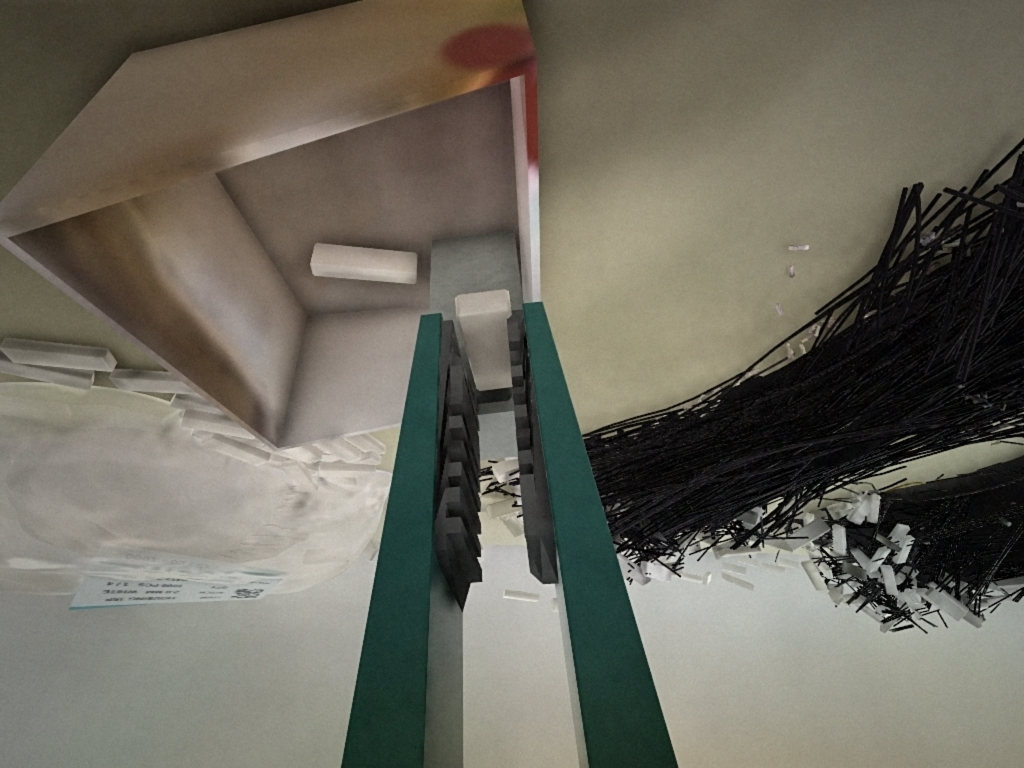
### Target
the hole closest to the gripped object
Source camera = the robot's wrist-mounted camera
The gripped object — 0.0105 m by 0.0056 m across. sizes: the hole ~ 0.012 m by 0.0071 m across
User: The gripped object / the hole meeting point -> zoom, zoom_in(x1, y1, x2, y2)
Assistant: zoom_in(410, 260, 600, 450)
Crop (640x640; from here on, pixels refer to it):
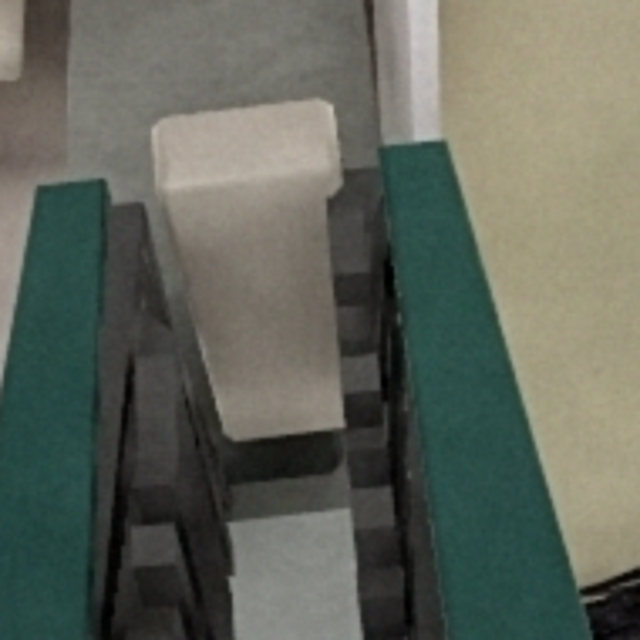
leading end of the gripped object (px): [293, 404]
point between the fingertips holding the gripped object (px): [266, 318]
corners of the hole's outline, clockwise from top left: [182, 410], [337, 392], [344, 472], [184, 490]
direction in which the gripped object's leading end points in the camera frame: [0.05, 0.45, 0.89]
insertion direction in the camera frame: [0.08, 0.53, 0.84]
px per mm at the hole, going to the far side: 11.2
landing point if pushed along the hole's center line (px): [294, 412]
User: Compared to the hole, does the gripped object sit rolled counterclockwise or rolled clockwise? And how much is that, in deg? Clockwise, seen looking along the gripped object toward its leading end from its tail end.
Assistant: counterclockwise, 1°
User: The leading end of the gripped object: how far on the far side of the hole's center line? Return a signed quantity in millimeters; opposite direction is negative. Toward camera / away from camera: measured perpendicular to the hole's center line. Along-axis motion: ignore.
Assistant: 1.8
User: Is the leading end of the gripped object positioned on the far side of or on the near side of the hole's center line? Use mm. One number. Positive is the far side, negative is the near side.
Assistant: 1.8
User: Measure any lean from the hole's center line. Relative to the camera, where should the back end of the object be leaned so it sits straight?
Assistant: Away from the camera
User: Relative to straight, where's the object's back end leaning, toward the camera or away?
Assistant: It's leaning toward the camera.
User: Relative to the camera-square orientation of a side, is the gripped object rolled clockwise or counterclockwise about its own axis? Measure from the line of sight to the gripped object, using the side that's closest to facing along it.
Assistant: clockwise
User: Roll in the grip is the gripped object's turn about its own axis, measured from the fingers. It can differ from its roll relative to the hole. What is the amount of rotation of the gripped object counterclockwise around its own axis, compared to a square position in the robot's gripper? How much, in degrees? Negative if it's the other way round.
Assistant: 1
